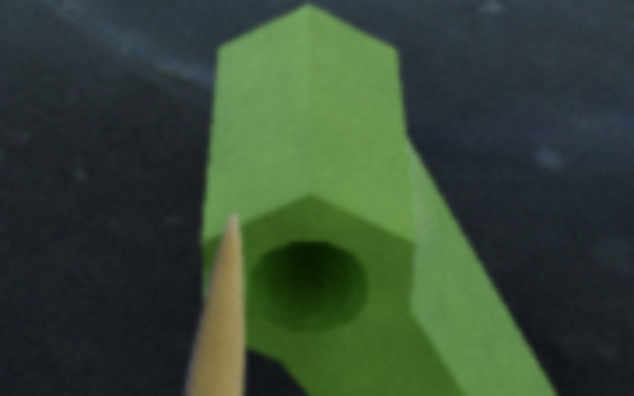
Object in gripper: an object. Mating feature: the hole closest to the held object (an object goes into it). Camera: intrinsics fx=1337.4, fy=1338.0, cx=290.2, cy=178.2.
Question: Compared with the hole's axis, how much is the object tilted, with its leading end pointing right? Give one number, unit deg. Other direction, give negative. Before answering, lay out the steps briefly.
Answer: Leading end at x=233, y=217
10 mm back along its center line: x=224, y=316
If it were straight, that would be at x=227, y=310
The difference has a component of 3.8 px left
At about 14.81 px/mm, that's 3.8 / 14.81 = 0.3 mm
Its rear end leans asin(0.3 / 10) = 2° that way, so its leading end points right
So: 2
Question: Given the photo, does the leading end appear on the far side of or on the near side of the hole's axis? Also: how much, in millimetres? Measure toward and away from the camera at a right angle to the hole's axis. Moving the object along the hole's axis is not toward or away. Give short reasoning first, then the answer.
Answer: Leading end at x=233, y=217, hole at x=308, y=288
Gap along the axis ≈ 1.4 mm
Pushed straight in, it lands at x=234, y=205
Its miss has a component of 81.1 px to the near side
Scale that way ≈ 10.1 px/mm
Offset = 81.1 / 10.1 = 8.0 mm
So: near side, 8.0 mm
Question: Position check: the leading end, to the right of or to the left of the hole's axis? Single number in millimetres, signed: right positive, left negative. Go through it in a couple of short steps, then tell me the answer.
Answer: Leading end at x=233, y=217, hole at x=308, y=288
Gap along the axis ≈ 1.4 mm
Pushed straight in, it lands at x=234, y=205
Its miss has a component of 76.4 px left
Scale that way ≈ 13.15 px/mm
Offset = 76.4 / 13.15 = 5.8 mm
So: -5.8
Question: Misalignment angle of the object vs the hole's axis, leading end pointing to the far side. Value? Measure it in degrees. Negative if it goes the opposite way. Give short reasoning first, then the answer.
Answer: If it were straight, the object would be seen about 39° from end-on
It's seen about 42° from end-on
Its rear end leans 42 - 39 = 3° to the far side, so its leading end points to the near side
So: -3
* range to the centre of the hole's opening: 10.5 cm
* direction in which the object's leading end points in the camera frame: [0.03, -0.65, 0.76]
